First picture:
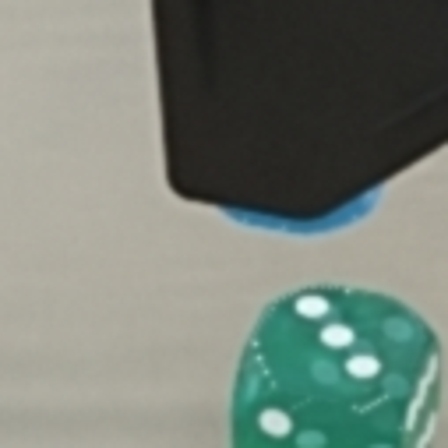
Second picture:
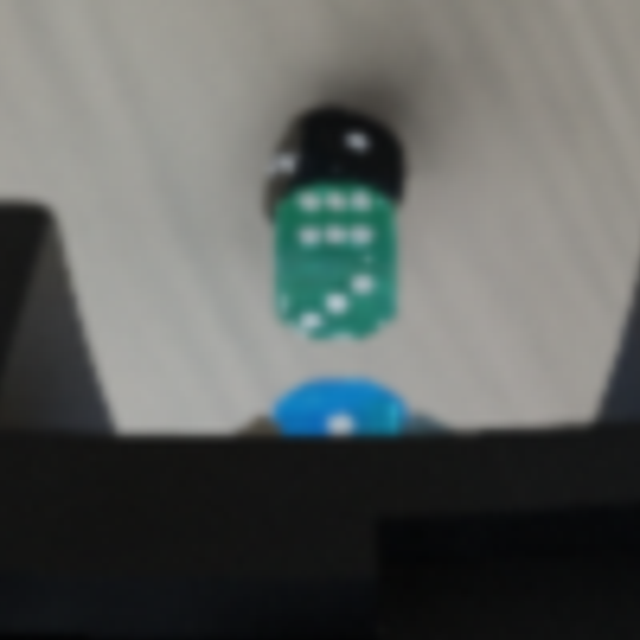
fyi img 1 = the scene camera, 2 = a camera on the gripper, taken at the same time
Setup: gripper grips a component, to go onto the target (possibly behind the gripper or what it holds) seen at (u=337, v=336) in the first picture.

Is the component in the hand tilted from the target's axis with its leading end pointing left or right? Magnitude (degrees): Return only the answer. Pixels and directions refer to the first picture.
1 degree right

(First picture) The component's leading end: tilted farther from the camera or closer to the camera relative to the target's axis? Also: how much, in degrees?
0 degrees
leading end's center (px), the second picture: (339, 416)
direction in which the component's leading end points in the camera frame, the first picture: [-0.05, 0.74, 0.67]
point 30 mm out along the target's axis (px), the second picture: (344, 507)
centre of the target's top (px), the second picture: (337, 302)

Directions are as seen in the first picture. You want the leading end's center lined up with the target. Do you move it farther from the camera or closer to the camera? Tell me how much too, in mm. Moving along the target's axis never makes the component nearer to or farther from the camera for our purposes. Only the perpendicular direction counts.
1.1 mm closer

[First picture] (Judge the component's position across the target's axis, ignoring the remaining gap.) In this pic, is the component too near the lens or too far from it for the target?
Too far
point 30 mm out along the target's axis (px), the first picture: (340, 30)
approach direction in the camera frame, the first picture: [-0.06, 0.74, 0.67]
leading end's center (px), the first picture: (297, 182)
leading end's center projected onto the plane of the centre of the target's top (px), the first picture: (296, 327)
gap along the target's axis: 14.5 mm
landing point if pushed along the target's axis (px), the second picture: (336, 323)
